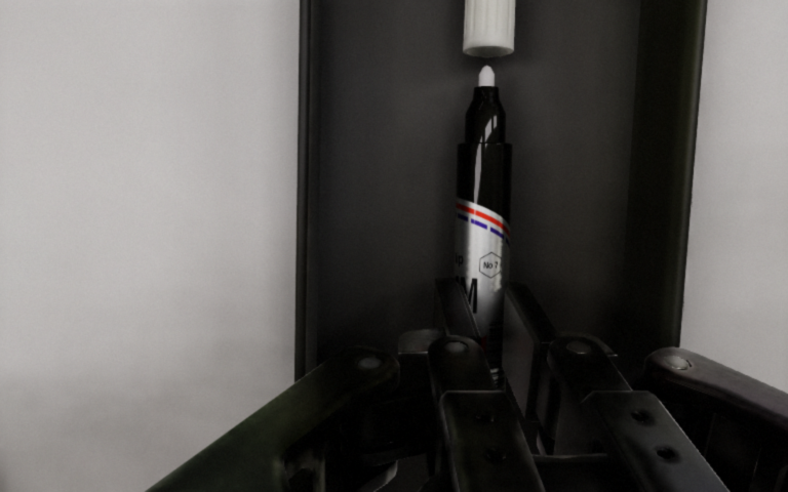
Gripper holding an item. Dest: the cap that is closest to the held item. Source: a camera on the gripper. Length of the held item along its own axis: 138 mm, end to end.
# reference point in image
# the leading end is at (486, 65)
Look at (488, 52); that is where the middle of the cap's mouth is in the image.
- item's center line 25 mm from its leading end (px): (484, 158)
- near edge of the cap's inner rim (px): (488, 47)
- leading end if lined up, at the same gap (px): (487, 66)

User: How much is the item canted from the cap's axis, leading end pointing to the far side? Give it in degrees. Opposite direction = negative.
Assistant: 0
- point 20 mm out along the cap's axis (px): (485, 127)
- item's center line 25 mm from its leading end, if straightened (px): (483, 158)
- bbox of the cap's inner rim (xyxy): [466, 47, 509, 57]
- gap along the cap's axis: 3.7 mm
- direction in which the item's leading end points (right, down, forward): [0.01, -0.99, -0.10]
